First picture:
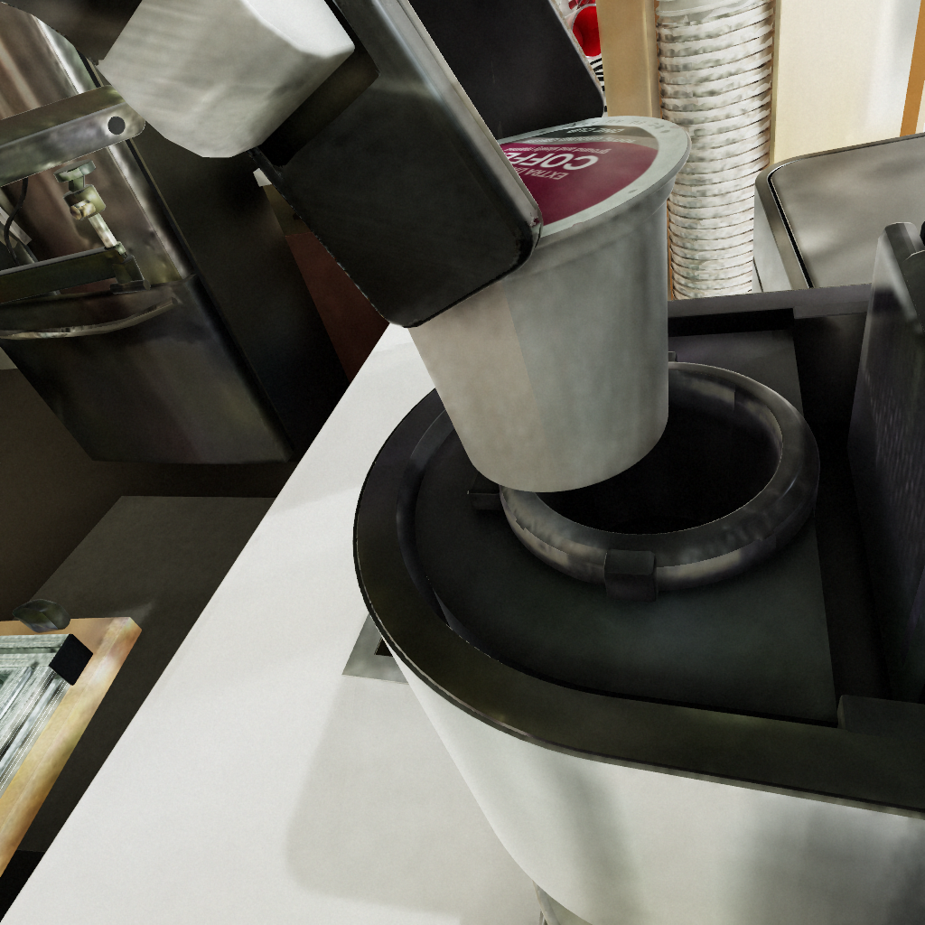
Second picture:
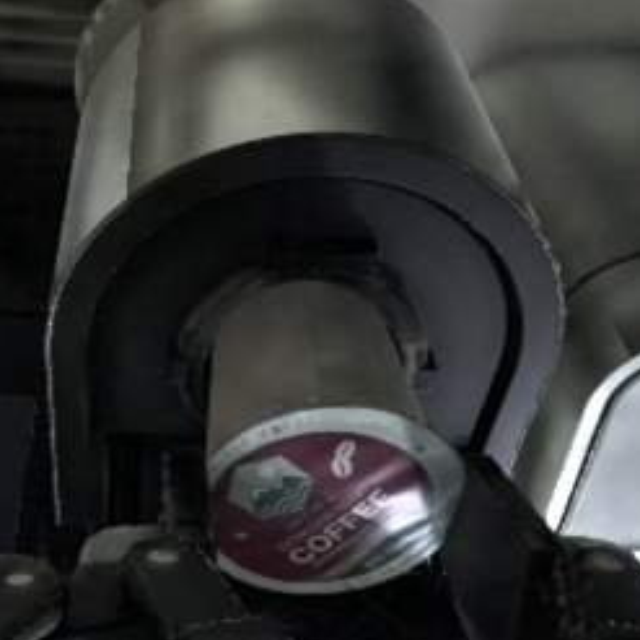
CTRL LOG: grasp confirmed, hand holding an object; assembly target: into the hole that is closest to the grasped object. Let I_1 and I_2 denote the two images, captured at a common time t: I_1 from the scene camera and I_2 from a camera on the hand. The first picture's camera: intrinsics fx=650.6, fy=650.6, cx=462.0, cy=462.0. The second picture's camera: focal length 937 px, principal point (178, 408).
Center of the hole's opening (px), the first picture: (645, 440)
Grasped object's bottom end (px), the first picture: (563, 424)
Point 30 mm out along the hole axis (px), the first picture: (630, 295)
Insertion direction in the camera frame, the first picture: [0.25, 0.74, 0.62]
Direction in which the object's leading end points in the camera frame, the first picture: [0.28, 0.75, 0.60]
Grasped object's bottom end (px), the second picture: (299, 351)
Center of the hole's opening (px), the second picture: (302, 378)
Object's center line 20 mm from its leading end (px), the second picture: (310, 415)
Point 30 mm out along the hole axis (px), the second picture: (315, 476)
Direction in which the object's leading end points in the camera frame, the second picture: [-0.01, -0.68, 0.74]
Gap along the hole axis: 6.7 mm
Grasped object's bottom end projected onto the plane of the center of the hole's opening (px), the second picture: (297, 331)
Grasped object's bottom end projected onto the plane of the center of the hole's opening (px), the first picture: (569, 451)
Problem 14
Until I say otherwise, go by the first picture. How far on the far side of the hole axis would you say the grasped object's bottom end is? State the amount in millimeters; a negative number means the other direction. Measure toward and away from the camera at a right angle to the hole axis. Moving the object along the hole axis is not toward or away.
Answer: 0.1
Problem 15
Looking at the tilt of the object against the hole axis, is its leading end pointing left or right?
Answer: Right
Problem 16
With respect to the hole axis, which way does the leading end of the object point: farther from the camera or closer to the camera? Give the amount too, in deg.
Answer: 1 degree closer
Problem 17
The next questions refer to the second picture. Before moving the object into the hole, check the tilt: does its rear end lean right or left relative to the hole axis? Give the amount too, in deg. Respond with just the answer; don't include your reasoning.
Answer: 1 degree right
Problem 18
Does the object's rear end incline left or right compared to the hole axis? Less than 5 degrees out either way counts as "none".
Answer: none
